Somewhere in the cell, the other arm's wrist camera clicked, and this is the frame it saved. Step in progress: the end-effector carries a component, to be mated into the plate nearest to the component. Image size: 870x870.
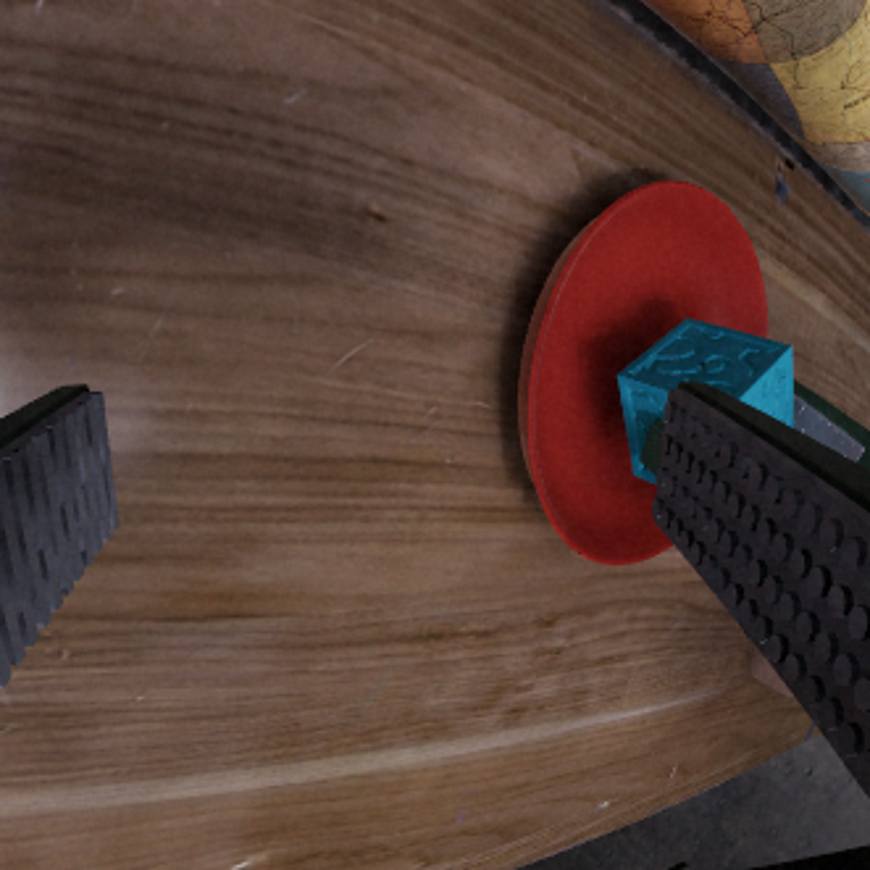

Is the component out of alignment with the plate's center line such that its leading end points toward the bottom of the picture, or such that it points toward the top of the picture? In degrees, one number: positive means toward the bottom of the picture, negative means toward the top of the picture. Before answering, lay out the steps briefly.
Leading end at [661, 396]
10 mm back along its center line: [680, 402]
If it were straight, that would be at [680, 402]
The difference has a component of 0.6 px toward the bottom of the picture
At about 2.42 px/mm, that's 0.6 / 2.42 = 0.2 mm
Its back end leans asin(0.2 / 10) = 1° that way, so its leading end points toward the top of the picture
Answer: -1
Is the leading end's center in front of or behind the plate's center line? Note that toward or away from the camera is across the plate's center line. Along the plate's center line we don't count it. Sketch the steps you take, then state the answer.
Leading end at [661, 396], plate at [672, 380]
Gap along the axis ≈ 4.3 mm
Pushed straight in, it lands at [653, 394]
Its miss has a component of 15.4 px toward the viewer
Scale that way ≈ 1.32 px/mm
Offset = 15.4 / 1.32 = 11.7 mm
Answer: In front
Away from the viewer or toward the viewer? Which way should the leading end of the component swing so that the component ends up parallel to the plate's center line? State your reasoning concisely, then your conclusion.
If it were straight, the component would be seen about 55° from end-on
It's seen about 58° from end-on
Its back end leans 58 - 55 = 3° away from the viewer, so its leading end points toward the viewer
Answer: Away
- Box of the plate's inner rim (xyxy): [535, 187, 766, 561]
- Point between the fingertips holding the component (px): [691, 400]
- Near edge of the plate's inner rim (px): [543, 344]
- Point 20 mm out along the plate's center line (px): [710, 391]
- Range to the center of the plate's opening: 33.2 cm
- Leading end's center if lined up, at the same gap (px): [680, 383]
